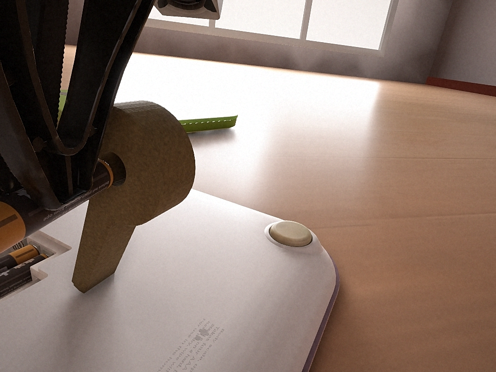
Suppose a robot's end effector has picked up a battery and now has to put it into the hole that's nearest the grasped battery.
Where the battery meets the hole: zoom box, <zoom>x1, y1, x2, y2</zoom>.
<zoom>0, 80, 180, 260</zoom>
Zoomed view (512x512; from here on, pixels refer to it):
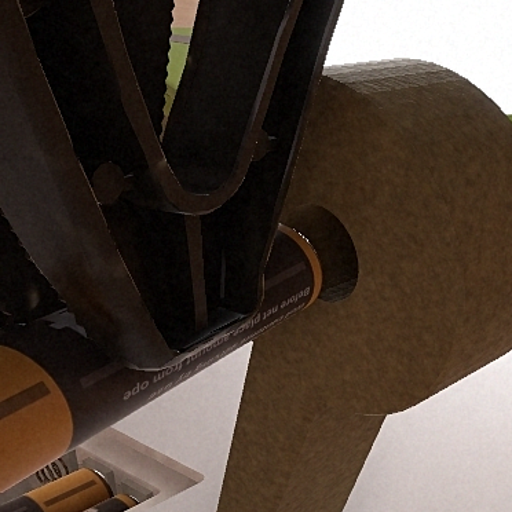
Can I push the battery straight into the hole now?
No. Swing the battery's rear end 6° toward the top of the picture and 13° further from the camera, pivoting on its leading end. Then guide it straight in.
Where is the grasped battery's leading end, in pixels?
[284, 264]
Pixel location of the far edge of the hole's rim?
[289, 264]
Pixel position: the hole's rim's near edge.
[353, 242]
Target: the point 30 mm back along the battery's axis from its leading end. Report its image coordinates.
[44, 389]
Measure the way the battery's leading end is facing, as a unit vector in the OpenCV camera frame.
[0.20, -0.36, 0.91]
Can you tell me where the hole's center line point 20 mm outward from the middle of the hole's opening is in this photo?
[151, 309]
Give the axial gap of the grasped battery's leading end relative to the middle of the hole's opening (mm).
5 mm
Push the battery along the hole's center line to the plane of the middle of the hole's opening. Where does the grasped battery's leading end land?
[321, 252]
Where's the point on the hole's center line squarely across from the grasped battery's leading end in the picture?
[283, 265]
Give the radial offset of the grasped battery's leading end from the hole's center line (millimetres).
0 mm
